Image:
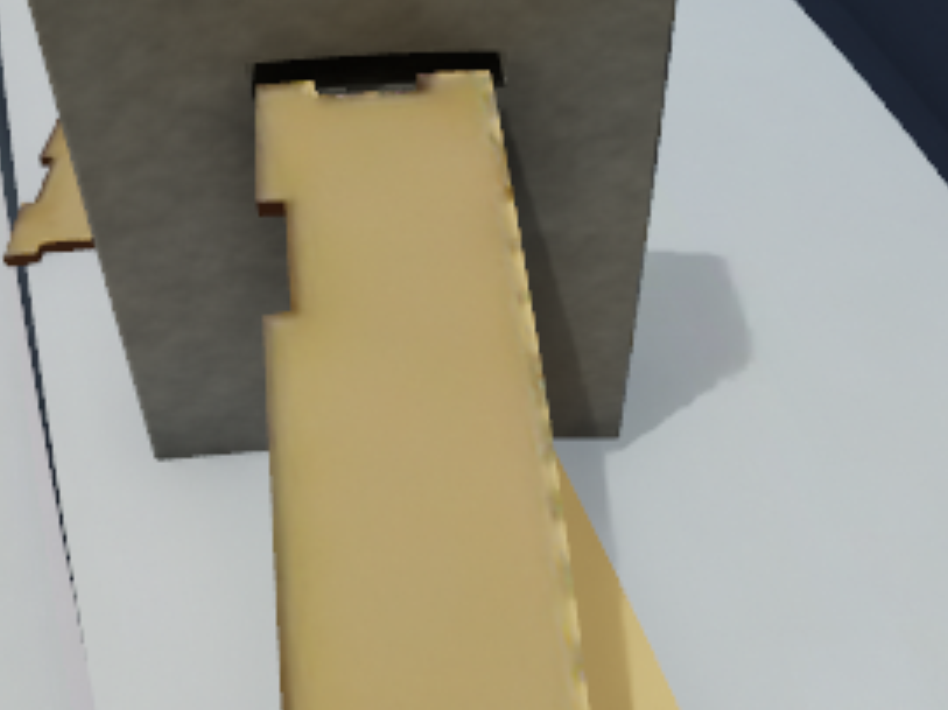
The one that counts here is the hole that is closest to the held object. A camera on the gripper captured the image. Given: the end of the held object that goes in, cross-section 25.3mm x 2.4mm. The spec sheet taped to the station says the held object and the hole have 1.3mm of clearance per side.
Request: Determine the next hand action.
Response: Swing the held object's rear end 2.0° to the left and 12.5° nearer to the camera, pivoting on its leading end. Then slide it straight in.

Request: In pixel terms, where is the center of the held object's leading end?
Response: (373, 82)

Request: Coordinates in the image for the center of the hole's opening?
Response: (376, 72)

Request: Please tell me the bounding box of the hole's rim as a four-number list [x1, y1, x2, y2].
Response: [244, 50, 505, 100]

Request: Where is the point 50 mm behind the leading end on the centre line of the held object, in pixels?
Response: (405, 445)

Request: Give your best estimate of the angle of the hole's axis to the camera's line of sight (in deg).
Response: 28.4°

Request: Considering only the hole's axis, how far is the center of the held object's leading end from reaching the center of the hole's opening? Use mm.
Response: 2 mm

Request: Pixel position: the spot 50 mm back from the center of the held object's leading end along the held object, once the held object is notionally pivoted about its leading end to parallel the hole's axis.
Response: (383, 367)

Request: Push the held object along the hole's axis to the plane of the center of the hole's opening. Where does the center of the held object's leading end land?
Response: (373, 76)
